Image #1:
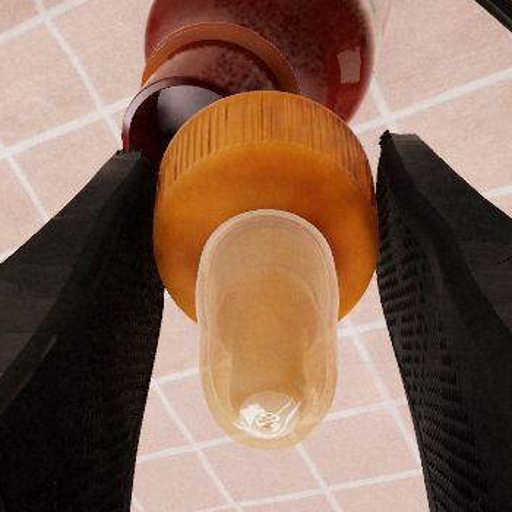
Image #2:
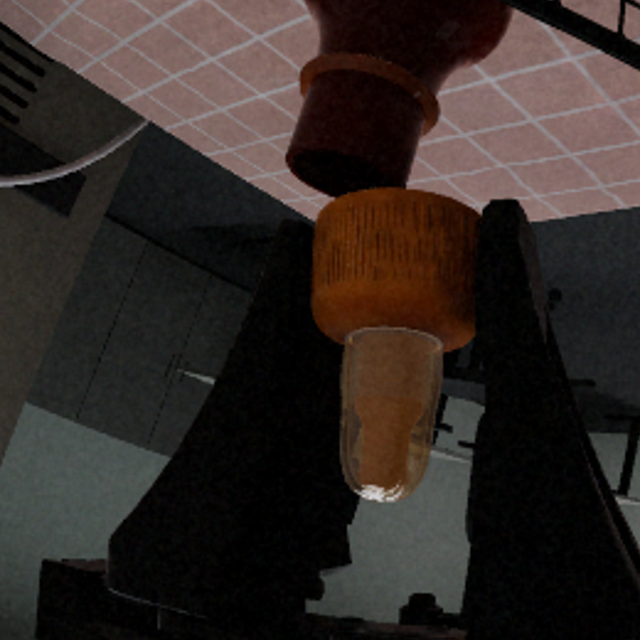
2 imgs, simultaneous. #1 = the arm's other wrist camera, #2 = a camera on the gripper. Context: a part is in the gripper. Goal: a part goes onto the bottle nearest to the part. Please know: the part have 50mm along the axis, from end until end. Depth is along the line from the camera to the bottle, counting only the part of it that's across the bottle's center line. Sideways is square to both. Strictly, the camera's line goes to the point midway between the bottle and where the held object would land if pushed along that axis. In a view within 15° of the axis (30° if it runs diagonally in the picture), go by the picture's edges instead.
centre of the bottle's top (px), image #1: (191, 147)
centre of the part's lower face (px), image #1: (265, 191)
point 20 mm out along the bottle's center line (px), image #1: (150, 207)
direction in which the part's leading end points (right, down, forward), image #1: [-0.01, -0.40, 0.92]
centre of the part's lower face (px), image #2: (402, 230)
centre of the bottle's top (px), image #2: (343, 178)
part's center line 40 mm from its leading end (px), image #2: (382, 444)
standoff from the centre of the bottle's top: 8.3 mm
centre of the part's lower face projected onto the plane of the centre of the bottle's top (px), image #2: (413, 191)
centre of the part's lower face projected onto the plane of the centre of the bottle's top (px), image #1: (276, 167)
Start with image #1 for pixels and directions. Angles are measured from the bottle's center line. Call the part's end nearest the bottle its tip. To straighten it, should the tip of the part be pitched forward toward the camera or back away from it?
The tip should be pitched forward toward the camera.
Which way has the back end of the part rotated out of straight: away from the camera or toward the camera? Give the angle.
Toward the camera, 8°
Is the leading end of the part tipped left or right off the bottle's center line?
left
